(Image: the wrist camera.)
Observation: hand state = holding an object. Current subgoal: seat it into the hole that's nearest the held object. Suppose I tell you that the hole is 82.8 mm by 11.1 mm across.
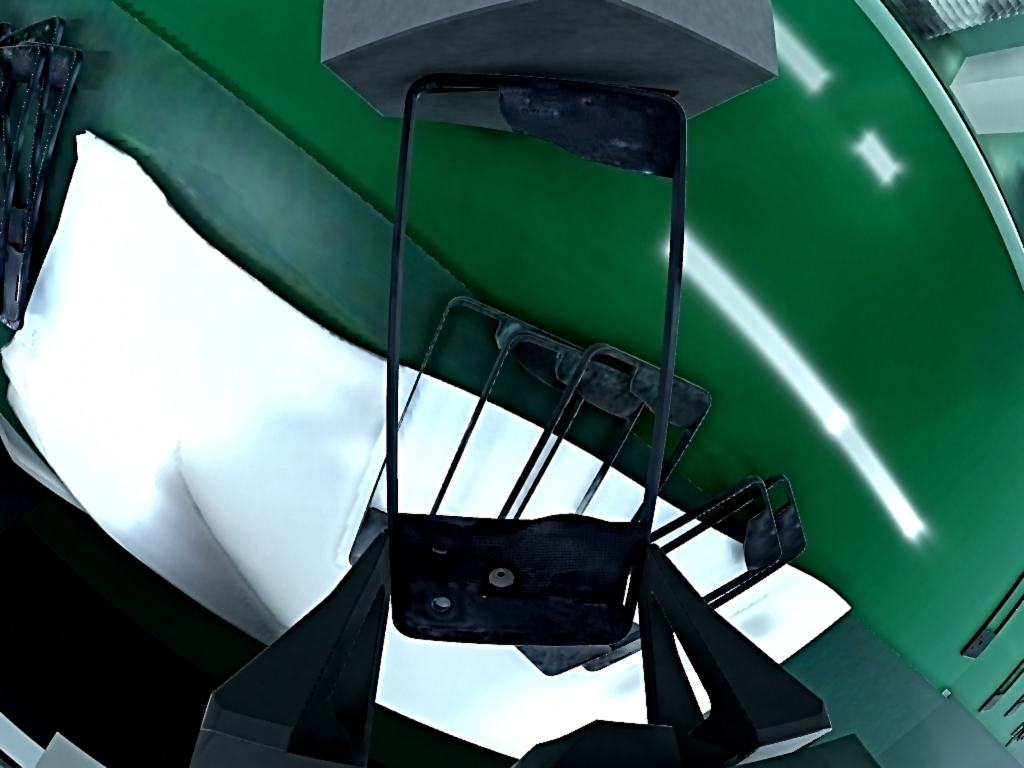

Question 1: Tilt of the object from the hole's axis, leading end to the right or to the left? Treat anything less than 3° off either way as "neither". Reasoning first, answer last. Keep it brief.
Leading end at (549, 81)
50 mm back along its center line: (539, 253)
If it were straight, that would be at (551, 254)
The difference has a component of 11.4 px to the left
At about 3.68 px/mm, that's 11.4 / 3.68 = 3.1 mm
Its tail end leans asin(3.1 / 50) = 4° that way, so its leading end points to the right
Answer: right
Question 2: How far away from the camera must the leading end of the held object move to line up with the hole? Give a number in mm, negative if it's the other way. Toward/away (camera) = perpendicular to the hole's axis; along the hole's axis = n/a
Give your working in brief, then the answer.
Leading end at (549, 81), hole at (547, 86)
Gap along the axis ≈ 3.1 mm
Pushed straight in, it lands at (549, 71)
Its miss has a component of 15.1 px nearer to the camera
Scale that way ≈ 0.94 px/mm
Offset = 15.1 / 0.94 = 16.1 mm
Answer: 16.1
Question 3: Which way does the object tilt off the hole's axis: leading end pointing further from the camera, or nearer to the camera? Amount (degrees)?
9° further
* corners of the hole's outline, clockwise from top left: (410, 85), (681, 91), (670, 99), (416, 94)
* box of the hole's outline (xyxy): [410, 85, 681, 99]
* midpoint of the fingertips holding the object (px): (518, 553)
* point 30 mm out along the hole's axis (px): (549, 178)
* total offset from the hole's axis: 16.1 mm
